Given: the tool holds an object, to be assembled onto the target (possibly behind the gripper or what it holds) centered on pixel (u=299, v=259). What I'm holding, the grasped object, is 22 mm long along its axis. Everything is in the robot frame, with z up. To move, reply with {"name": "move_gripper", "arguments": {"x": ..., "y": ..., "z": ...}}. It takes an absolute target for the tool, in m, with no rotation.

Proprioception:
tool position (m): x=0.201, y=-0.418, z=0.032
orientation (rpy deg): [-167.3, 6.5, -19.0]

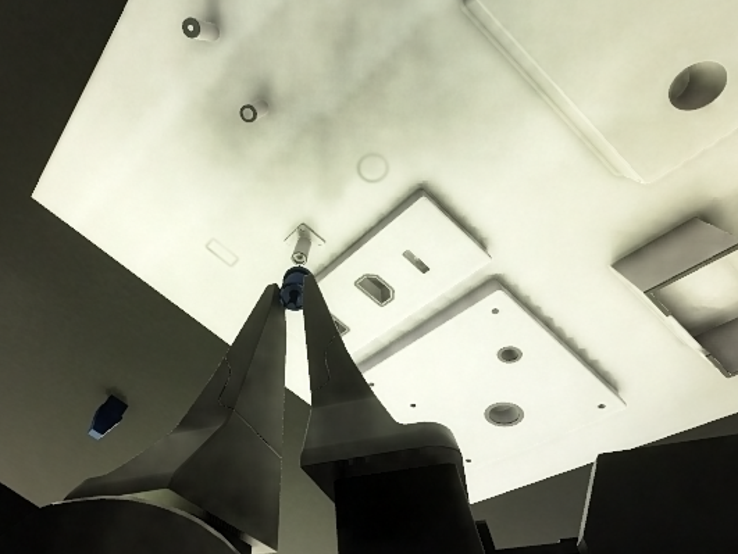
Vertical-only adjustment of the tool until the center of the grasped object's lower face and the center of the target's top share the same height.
{"name": "move_gripper", "arguments": {"x": 0.201, "y": -0.418, "z": 0.015}}
